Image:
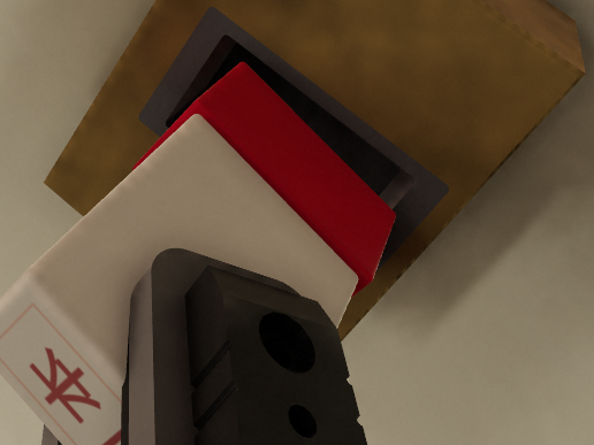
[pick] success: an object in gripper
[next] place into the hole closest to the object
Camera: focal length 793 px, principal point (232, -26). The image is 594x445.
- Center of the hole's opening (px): (283, 150)
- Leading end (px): (286, 166)
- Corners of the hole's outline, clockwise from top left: (225, 33), (417, 180), (341, 267), (163, 124)
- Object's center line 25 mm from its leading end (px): (235, 237)
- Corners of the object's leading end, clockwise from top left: (243, 59), (398, 213), (328, 271), (183, 122)
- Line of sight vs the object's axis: 31°
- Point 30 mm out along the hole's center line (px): (225, 232)
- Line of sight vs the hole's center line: 29°
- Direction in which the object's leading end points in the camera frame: [0.36, -0.20, 0.91]
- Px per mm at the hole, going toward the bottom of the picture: 5.1
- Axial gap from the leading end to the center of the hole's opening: 5 mm
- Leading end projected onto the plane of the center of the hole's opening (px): (293, 155)
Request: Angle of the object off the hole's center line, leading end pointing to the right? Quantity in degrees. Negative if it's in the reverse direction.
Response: 1
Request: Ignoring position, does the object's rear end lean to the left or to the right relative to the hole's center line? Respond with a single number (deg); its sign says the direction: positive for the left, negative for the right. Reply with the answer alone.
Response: 1
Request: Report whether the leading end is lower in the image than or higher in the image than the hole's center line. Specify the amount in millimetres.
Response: 1 mm lower
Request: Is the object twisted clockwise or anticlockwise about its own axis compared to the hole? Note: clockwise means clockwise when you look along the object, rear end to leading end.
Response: Clockwise
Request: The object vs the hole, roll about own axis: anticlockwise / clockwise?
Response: Clockwise
